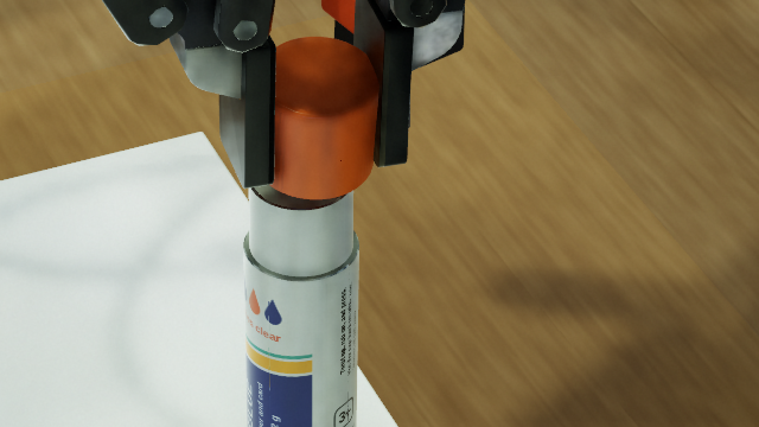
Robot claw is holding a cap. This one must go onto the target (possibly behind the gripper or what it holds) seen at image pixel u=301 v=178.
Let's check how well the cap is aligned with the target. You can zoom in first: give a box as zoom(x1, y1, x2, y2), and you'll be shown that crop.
zoom(180, 20, 430, 270)
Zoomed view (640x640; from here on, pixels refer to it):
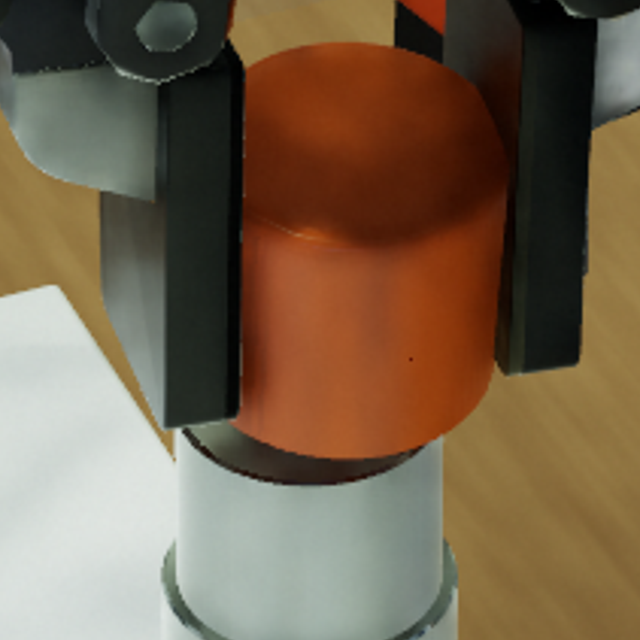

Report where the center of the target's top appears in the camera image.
(309,404)

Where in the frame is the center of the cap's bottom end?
(339,351)

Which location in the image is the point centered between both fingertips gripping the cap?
(337,341)

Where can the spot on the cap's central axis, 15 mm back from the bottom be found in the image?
(348,227)

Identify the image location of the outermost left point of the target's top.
(173,404)

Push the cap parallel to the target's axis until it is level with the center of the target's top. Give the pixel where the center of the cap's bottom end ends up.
(339,411)

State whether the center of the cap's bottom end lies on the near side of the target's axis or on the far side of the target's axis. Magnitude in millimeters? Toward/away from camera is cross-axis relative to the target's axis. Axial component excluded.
near side, 1 mm

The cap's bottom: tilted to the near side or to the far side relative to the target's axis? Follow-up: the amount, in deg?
far side, 7 degrees

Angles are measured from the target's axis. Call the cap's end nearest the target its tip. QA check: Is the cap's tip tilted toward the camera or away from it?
The tip is tilted 7° away from the camera.

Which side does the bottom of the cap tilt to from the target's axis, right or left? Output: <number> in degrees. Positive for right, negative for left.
-3

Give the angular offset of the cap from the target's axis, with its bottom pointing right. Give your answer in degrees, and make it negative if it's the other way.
-3

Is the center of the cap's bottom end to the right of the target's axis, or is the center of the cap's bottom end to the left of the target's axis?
right
